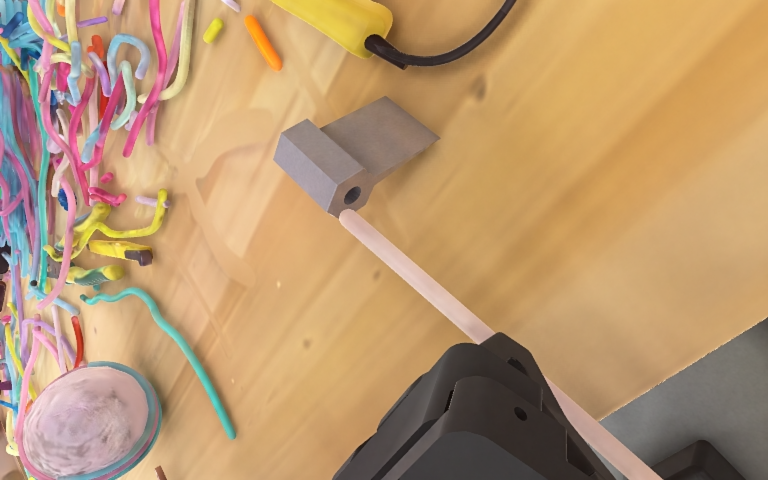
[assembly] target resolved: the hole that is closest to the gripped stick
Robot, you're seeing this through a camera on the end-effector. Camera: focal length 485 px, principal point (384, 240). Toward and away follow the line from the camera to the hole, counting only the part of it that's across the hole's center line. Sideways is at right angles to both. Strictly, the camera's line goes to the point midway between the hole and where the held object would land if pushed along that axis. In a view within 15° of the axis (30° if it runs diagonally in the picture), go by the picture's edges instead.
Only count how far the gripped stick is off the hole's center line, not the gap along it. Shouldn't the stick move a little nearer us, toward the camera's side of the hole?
No
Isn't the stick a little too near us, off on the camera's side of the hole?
Yes
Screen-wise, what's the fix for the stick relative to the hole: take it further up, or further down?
Take it further up on the screen.
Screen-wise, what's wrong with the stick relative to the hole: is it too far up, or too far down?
It's too far down on the screen.
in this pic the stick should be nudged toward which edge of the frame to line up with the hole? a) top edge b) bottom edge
a
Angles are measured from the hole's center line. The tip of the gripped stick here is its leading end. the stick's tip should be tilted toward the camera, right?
no
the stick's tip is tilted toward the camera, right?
yes
